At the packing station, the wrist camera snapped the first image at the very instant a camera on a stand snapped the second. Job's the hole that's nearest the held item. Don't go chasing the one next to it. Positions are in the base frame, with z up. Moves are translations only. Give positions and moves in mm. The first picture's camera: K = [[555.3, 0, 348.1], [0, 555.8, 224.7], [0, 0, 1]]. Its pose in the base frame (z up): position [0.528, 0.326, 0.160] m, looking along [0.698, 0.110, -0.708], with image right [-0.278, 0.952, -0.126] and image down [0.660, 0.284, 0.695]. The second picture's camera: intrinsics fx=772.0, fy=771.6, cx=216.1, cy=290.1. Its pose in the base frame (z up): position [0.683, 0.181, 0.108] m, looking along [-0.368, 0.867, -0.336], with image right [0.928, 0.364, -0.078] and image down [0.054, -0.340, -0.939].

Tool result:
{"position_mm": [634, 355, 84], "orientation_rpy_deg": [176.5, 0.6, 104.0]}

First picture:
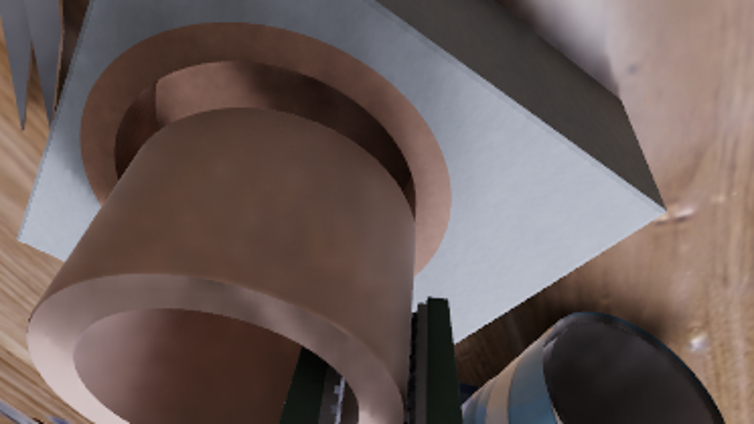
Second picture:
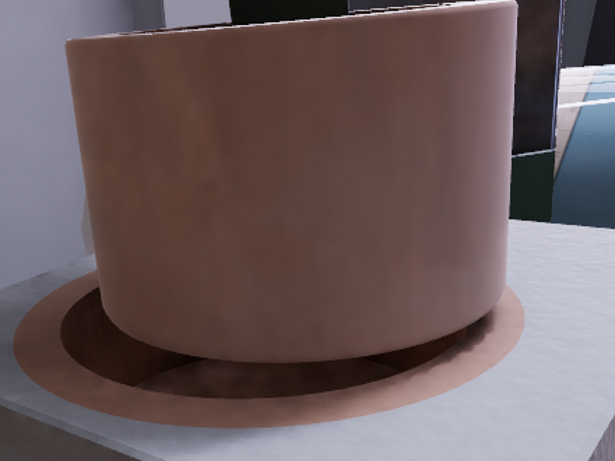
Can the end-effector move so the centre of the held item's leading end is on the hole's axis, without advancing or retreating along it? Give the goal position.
[627, 351, 84]

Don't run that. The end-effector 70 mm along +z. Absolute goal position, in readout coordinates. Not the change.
[634, 355, 154]
